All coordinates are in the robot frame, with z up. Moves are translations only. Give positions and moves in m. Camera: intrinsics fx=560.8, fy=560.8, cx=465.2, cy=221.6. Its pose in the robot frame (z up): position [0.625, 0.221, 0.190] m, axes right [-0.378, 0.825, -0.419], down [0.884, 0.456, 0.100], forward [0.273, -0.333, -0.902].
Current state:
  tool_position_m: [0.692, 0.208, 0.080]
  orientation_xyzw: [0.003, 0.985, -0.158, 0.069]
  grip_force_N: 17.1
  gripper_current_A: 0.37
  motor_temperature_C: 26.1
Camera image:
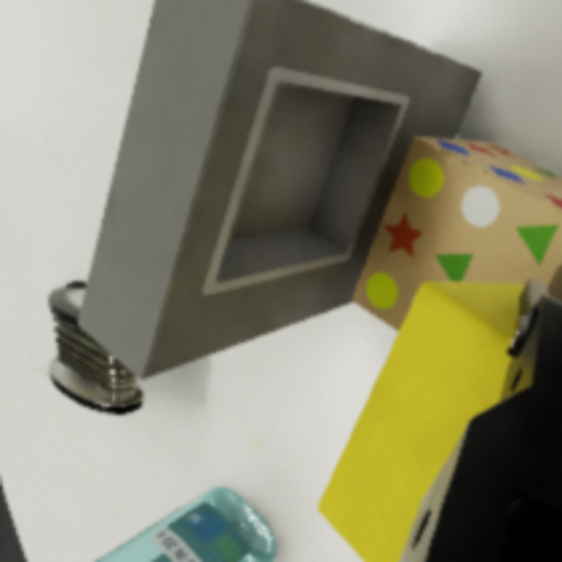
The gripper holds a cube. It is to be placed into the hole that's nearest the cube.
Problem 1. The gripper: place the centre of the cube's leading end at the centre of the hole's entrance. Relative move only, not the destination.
[-0.020, -0.056, -0.013]

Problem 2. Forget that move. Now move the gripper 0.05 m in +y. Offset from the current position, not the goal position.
[0.000, 0.050, 0.000]
